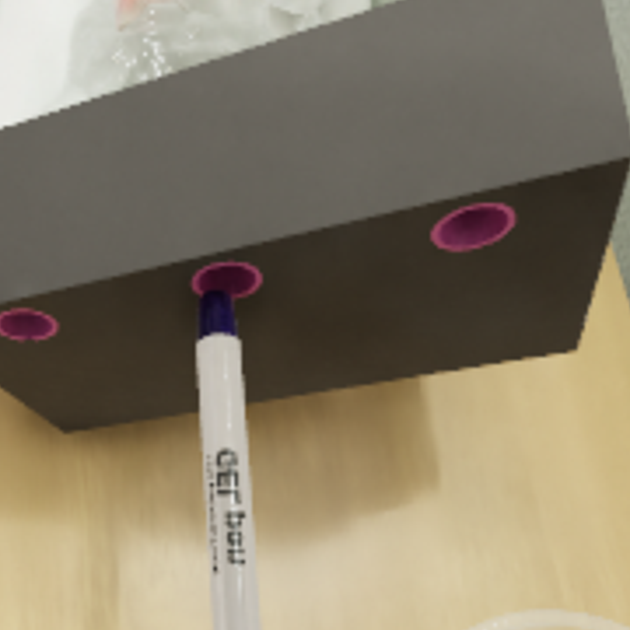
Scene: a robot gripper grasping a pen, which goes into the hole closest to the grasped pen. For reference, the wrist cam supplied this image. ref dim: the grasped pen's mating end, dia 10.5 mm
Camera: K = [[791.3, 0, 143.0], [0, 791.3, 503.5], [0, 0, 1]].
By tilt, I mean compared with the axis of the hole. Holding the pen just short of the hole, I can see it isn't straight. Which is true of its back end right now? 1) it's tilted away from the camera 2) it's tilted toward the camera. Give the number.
2
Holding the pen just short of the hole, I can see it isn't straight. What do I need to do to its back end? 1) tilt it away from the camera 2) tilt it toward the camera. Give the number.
1
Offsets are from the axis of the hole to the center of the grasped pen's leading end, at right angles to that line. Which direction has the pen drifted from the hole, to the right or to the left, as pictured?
It has drifted to the left.
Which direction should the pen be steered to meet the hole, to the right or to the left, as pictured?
It should be steered to the right.
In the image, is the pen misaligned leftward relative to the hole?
Yes
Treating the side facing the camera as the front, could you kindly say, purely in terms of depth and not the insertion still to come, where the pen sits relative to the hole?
Behind it
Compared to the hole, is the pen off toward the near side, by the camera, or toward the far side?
Toward the far side, 4.1 mm.
